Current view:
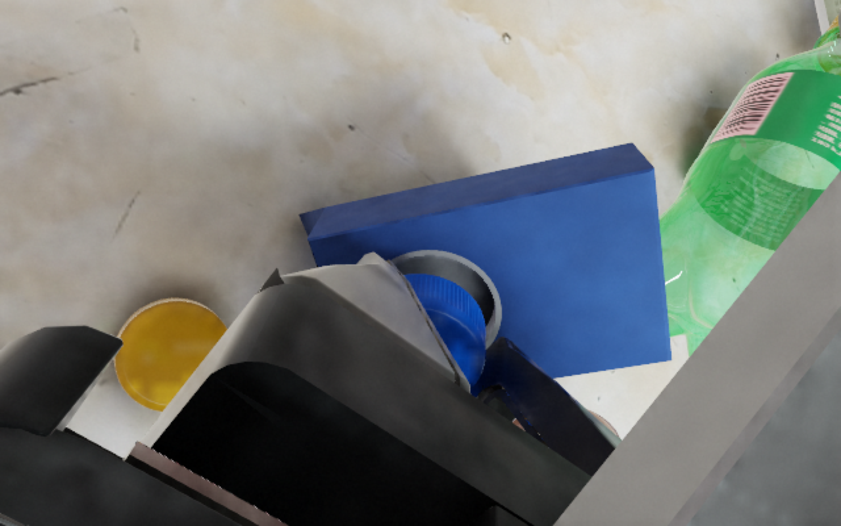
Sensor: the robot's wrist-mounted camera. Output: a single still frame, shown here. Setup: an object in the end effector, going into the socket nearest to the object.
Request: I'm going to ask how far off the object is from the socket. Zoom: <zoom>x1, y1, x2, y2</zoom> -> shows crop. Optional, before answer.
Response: <zoom>300, 200, 590, 490</zoom>
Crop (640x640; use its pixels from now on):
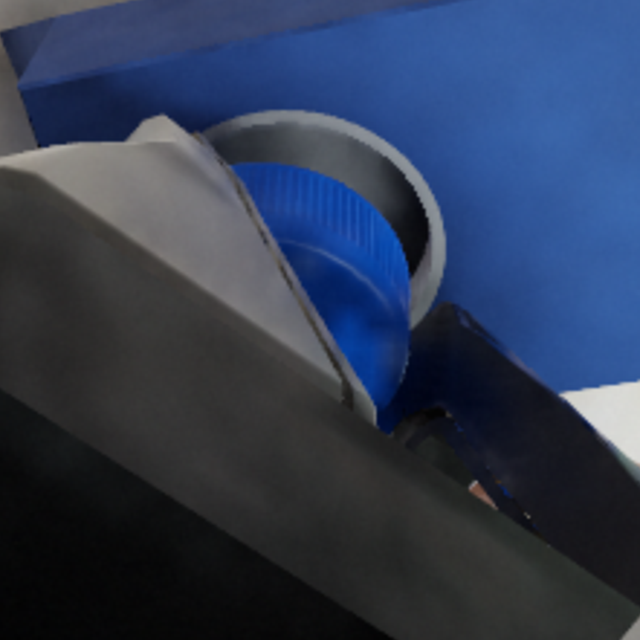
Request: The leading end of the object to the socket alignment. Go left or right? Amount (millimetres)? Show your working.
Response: Leading end at (265, 288), socket at (290, 250)
Gap along the axis ≈ 6.9 mm
Pushed straight in, it lands at (269, 254)
Its miss has a component of 19.7 px left
Scale that way ≈ 9.31 px/mm
Offset = 19.7 / 9.31 = 2.1 mm
Answer: right, 2.1 mm
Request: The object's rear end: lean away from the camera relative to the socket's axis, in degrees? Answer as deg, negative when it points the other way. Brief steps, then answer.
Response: If it were straight, the object would be seen about 32° from end-on
It's seen about 34° from end-on
Its rear end leans 34 - 32 = 2° farther from the camera, so its leading end points closer to the camera
Answer: +2
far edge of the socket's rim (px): (275, 366)
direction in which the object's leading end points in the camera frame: [0.05, -0.46, 0.89]
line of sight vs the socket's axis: 31°
